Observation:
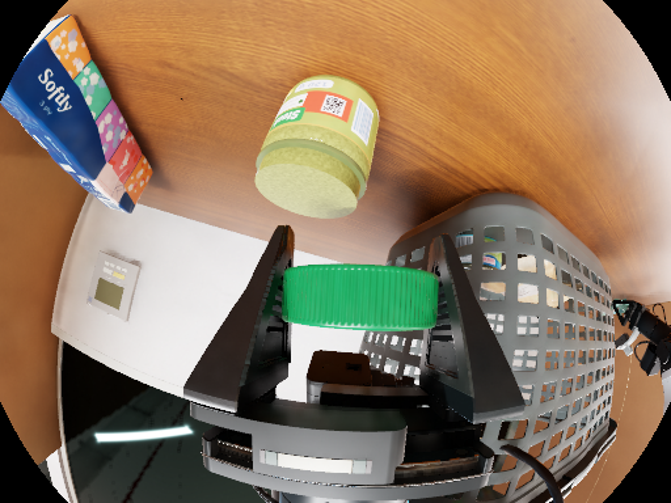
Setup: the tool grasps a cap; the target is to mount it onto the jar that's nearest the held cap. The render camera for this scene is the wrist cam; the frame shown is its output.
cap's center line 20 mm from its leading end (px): (358, 323)
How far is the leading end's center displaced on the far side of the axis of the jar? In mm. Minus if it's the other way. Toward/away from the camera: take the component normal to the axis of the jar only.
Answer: -19.5
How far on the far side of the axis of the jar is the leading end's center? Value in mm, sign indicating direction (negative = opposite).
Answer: -19.5
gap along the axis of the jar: 42.0 mm
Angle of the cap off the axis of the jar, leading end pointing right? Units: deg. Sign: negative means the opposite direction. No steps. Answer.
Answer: -9
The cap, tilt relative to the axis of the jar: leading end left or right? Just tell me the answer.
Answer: left
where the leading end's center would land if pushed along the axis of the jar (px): (375, 193)
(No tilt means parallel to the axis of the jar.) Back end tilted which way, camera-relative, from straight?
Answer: Away from the camera.
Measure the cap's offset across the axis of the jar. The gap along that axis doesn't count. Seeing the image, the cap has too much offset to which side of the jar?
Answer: The right
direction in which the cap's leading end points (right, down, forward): [0.06, -0.97, 0.22]
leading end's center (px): (361, 277)
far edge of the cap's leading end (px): (349, 284)
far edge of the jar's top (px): (305, 216)
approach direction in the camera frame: [0.20, -0.94, 0.28]
